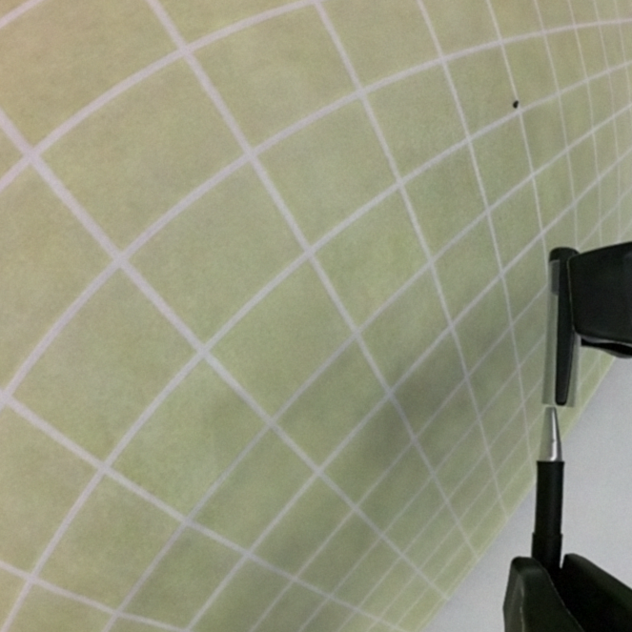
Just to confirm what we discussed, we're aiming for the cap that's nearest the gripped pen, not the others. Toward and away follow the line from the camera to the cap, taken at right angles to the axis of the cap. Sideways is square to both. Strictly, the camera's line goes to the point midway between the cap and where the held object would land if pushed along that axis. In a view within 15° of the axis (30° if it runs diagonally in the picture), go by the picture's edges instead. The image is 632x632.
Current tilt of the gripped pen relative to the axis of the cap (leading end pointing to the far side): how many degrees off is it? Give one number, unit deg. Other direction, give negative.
6

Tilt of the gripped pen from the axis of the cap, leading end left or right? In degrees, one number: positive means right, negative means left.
-6

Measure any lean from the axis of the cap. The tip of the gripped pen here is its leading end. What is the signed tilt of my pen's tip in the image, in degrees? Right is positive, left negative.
-6°

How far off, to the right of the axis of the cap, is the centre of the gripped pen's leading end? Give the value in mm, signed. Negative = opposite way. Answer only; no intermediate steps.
-2
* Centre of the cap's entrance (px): (558, 405)
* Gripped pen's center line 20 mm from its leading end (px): (550, 476)
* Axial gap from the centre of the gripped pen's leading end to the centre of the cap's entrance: 1 mm
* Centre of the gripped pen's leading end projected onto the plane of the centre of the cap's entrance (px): (550, 404)
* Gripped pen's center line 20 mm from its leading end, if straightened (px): (543, 475)
